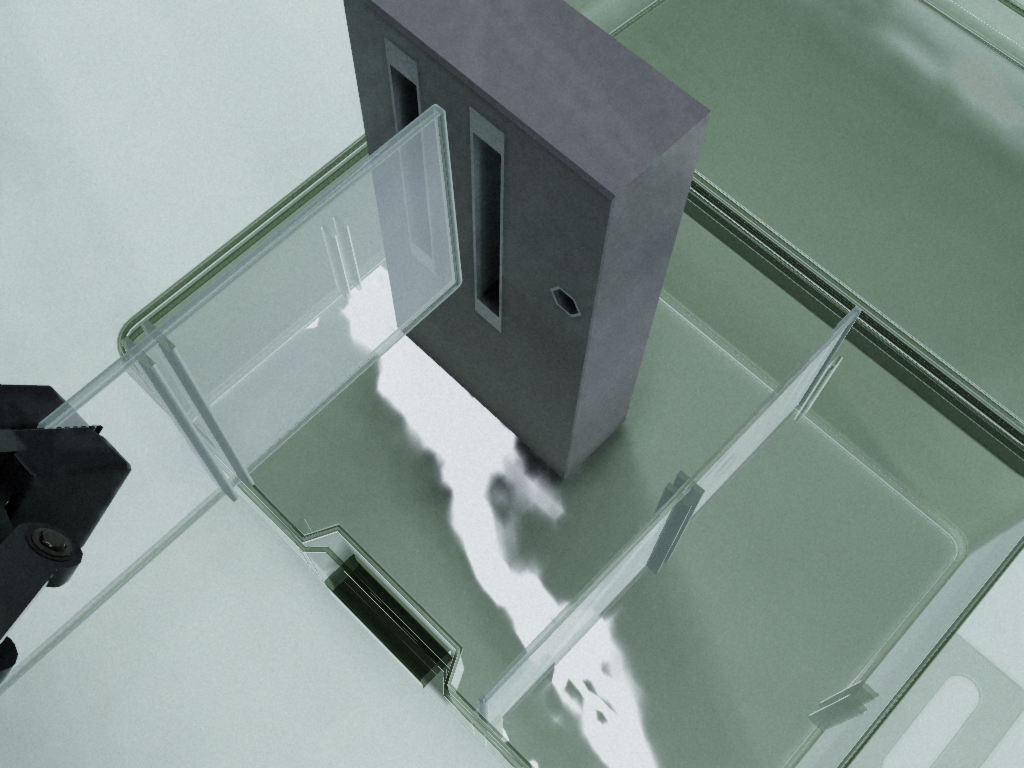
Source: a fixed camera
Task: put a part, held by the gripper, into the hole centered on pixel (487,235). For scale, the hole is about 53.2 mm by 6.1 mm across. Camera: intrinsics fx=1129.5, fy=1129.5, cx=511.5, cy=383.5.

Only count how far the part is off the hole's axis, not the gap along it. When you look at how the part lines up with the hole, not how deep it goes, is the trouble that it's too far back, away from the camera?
No
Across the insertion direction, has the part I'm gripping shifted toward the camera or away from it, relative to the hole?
It has shifted toward the camera.
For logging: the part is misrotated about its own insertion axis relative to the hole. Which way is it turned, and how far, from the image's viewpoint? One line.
counterclockwise 2.9 degrees
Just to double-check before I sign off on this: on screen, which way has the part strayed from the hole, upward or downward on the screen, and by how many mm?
Upward, 8.1 mm
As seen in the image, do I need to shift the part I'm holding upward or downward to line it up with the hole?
downward
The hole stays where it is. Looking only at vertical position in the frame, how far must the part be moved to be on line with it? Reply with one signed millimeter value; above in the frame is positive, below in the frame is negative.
-8.1 mm
